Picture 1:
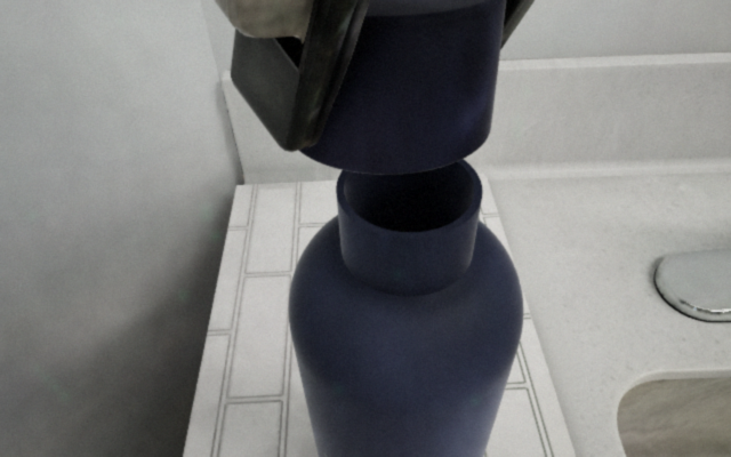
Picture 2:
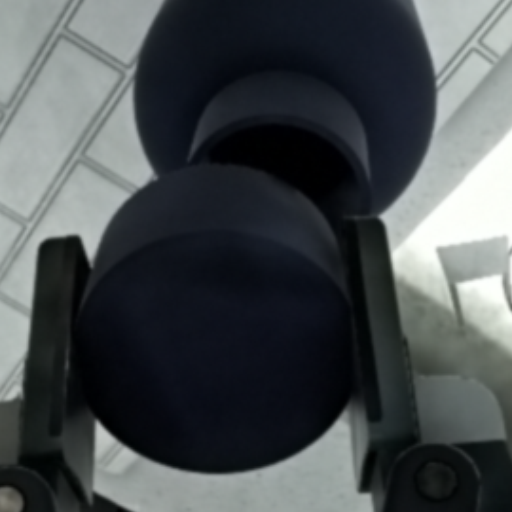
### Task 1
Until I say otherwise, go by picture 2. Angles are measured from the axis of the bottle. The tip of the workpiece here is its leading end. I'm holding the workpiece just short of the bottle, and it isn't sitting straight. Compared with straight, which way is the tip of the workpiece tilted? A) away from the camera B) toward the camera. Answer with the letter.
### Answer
A
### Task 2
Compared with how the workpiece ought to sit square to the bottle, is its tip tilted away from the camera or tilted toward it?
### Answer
Away from the camera
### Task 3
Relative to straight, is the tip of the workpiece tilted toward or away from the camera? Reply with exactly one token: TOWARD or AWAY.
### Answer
AWAY
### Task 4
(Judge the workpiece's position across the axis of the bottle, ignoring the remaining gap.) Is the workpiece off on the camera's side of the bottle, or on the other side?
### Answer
the other side
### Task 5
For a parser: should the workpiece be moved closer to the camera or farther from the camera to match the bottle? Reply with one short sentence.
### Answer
It should be moved closer to the camera.
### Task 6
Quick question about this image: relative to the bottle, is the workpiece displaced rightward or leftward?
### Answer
It's displaced leftward.
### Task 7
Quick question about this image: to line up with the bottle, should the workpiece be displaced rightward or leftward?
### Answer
It should be displaced rightward.
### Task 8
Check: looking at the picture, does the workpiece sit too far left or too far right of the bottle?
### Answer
Too far left
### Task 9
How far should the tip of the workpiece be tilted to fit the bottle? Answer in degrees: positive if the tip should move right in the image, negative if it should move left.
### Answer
+4.5°
